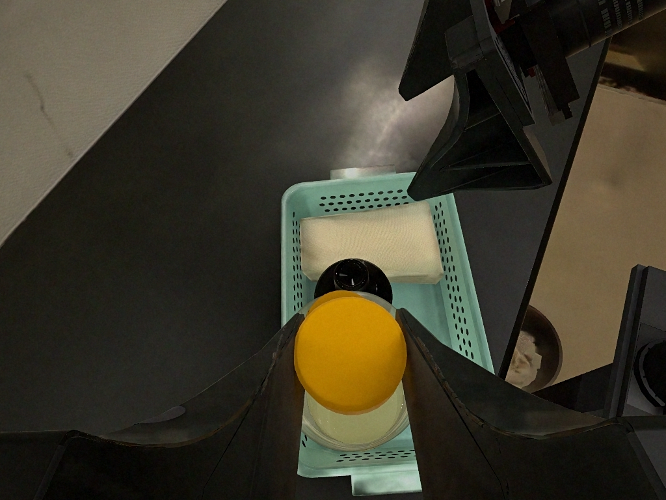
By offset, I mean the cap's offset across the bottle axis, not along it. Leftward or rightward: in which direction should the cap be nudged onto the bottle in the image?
Leftward
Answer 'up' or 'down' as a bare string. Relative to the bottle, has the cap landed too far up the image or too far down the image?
down
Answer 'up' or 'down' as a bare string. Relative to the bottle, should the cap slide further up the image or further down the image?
up
